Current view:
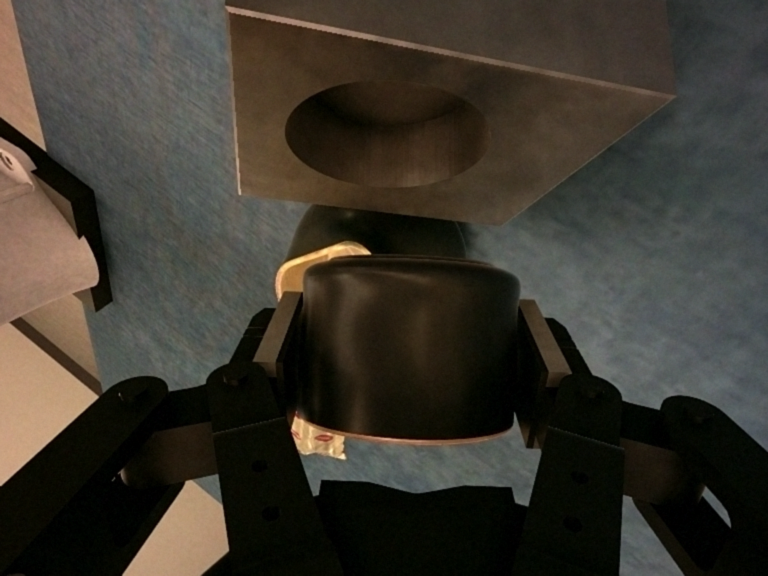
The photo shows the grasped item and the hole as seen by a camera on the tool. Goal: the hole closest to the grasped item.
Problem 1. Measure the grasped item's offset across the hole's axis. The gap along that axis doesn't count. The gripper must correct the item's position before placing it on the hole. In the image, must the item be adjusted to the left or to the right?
To the left
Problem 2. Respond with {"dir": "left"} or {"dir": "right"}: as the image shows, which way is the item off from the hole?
{"dir": "right"}
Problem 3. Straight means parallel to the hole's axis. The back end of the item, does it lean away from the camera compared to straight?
Yes
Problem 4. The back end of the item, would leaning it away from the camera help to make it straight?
No
